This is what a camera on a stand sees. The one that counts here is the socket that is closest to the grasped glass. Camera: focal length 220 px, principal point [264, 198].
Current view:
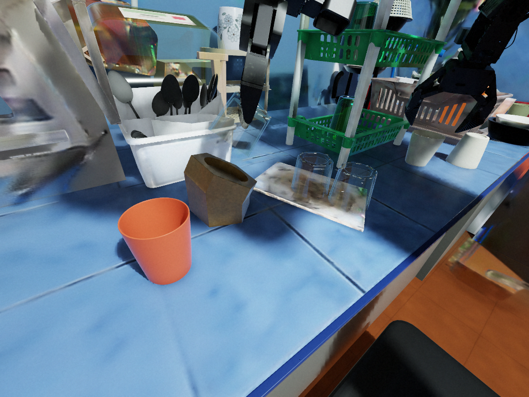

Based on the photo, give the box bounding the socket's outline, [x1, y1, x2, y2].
[204, 157, 248, 181]
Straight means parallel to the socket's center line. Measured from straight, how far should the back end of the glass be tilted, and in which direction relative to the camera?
10.2°, toward the camera
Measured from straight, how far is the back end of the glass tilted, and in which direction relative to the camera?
10.2°, away from the camera
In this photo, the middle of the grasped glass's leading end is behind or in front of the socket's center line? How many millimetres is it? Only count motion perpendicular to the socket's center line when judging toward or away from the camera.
Hard to tell from this view: somewhere between 13 mm in front and 13 mm behind. I'd look again from closer, or from another side.
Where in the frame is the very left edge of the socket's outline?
[204, 158]
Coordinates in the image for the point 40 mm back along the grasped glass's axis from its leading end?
[243, 121]
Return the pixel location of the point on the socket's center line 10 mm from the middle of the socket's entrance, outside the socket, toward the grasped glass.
[229, 163]
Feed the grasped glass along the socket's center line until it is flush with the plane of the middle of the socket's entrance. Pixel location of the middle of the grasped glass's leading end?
[218, 165]
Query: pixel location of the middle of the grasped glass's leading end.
[228, 143]
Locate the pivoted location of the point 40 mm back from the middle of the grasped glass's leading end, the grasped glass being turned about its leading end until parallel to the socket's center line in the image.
[240, 119]
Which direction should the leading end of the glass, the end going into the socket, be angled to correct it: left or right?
right
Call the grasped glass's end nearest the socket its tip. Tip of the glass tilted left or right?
Left
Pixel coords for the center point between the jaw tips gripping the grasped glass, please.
[241, 135]
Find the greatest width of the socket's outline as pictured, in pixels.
49 px
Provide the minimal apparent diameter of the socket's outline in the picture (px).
12 px
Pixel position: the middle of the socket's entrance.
[226, 169]
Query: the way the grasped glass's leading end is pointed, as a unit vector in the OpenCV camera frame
[-0.57, 0.82, 0.09]
